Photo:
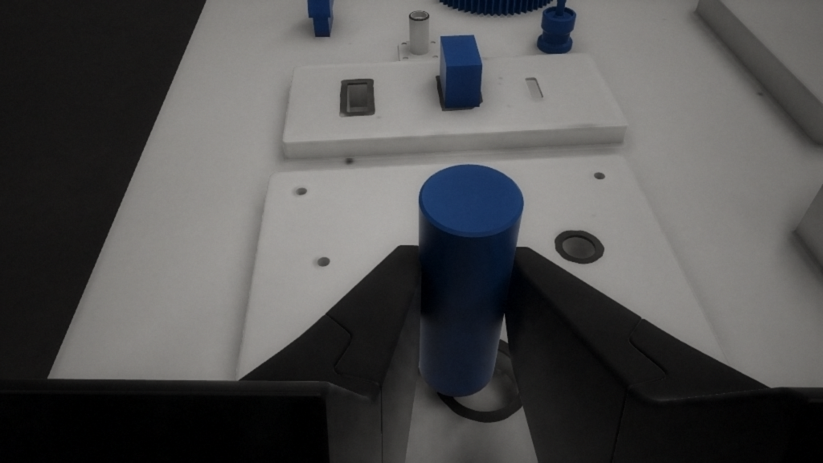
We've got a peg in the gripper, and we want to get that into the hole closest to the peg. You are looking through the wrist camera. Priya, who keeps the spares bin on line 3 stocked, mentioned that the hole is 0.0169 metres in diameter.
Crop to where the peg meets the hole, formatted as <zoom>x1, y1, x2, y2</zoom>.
<zoom>330, 123, 670, 463</zoom>
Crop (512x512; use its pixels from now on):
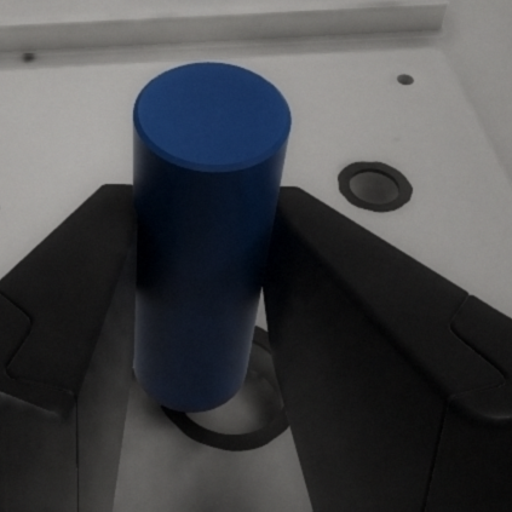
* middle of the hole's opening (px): [229, 381]
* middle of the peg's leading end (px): [189, 362]
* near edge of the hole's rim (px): [225, 434]
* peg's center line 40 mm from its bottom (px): [205, 173]
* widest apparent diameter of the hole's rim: 117 px
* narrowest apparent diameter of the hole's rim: 99 px
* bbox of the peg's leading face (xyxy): [132, 314, 246, 414]
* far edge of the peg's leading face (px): [194, 314]
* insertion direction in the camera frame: [0.02, 0.71, 0.70]
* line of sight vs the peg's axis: 31°

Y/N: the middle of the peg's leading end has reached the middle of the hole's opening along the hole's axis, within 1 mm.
no
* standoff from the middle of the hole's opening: 6.7 mm
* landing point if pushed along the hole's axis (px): [188, 387]
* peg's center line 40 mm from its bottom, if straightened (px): [201, 161]

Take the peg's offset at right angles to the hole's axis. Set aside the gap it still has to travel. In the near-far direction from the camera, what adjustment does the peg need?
Move it farther from the camera.

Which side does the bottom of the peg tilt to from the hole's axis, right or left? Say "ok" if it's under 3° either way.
ok

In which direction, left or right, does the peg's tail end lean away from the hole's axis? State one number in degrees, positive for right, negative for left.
1

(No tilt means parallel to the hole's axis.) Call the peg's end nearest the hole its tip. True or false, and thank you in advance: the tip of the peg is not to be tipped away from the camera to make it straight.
True

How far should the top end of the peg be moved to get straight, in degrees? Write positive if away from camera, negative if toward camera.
+2°

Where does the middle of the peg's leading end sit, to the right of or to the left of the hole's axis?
left

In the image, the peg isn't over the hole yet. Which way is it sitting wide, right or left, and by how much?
Left, 5.9 mm
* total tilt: 3°
